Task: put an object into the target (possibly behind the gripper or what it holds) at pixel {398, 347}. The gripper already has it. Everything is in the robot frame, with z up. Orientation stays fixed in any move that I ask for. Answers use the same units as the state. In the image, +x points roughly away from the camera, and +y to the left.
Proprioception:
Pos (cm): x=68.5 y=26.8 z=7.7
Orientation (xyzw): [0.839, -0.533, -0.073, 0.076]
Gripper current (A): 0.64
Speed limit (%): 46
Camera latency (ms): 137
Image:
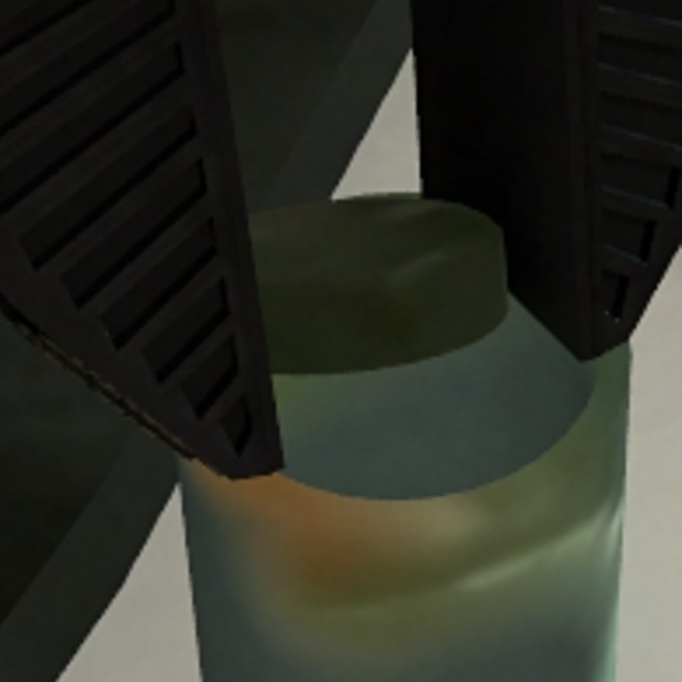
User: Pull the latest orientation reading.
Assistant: [0.839, -0.533, -0.073, 0.076]
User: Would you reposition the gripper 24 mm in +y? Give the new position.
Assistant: x=68.5 y=29.2 z=7.7
